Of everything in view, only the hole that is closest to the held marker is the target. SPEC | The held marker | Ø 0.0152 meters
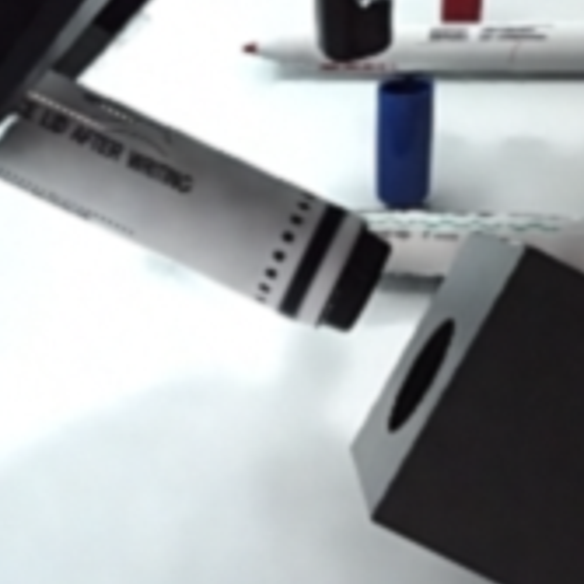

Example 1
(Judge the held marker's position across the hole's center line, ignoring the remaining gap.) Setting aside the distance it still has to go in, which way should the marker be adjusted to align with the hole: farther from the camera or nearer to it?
Farther

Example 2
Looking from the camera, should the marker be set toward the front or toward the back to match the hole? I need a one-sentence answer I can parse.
It should be set toward the back.

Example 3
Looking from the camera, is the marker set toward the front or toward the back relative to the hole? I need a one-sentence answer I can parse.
It is set toward the front.

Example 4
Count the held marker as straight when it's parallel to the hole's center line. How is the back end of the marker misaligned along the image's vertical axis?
Tilted down

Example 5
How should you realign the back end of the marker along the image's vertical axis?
Tilt it up

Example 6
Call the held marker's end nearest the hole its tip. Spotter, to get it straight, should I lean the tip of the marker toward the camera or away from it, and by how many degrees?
Away from the camera, 5°

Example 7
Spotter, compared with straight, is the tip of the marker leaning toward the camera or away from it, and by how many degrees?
Toward the camera, 5°

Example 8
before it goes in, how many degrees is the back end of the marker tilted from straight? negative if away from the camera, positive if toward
-5°

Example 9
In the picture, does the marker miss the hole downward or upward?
It misses upward in the picture.

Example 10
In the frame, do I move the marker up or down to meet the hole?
down
